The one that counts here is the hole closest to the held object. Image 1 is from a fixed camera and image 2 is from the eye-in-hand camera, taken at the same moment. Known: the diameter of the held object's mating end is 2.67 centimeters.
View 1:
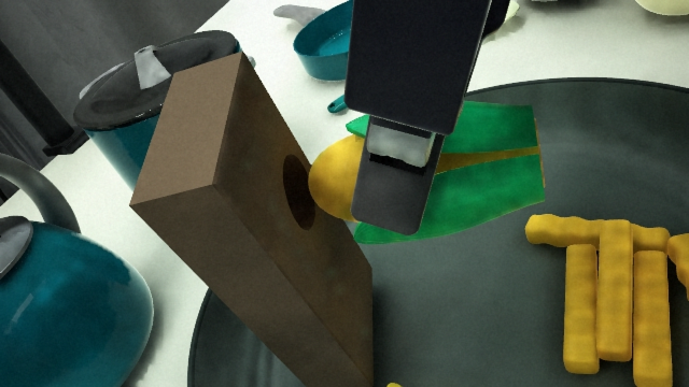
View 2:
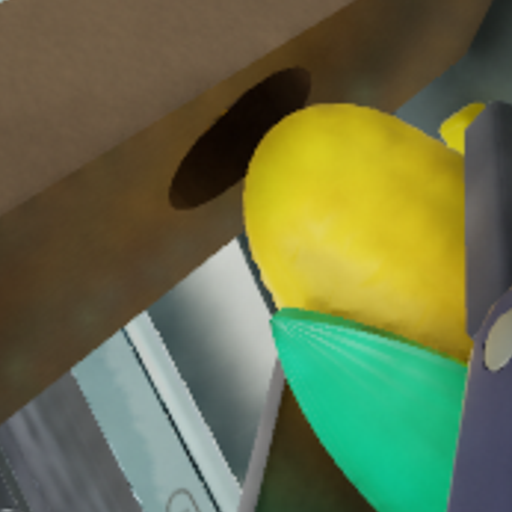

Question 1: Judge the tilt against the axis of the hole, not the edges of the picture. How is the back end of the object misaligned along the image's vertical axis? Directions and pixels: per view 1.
Tilted down
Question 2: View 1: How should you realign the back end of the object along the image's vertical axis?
Tilt it up
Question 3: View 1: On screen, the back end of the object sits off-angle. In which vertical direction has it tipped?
Down
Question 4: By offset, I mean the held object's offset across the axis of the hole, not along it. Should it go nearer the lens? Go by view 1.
Yes
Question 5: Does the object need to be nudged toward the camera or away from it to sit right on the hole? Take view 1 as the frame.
Toward it
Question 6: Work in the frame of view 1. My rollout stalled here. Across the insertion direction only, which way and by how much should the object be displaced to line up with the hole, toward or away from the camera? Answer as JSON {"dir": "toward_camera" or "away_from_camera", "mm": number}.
{"dir": "toward_camera", "mm": 3.8}
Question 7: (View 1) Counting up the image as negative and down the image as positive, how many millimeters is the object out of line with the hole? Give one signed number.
-0.9 mm
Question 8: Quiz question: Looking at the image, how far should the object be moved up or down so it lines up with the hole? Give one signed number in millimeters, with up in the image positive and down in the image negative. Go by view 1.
-0.9 mm
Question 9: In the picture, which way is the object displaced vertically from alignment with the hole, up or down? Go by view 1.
Up
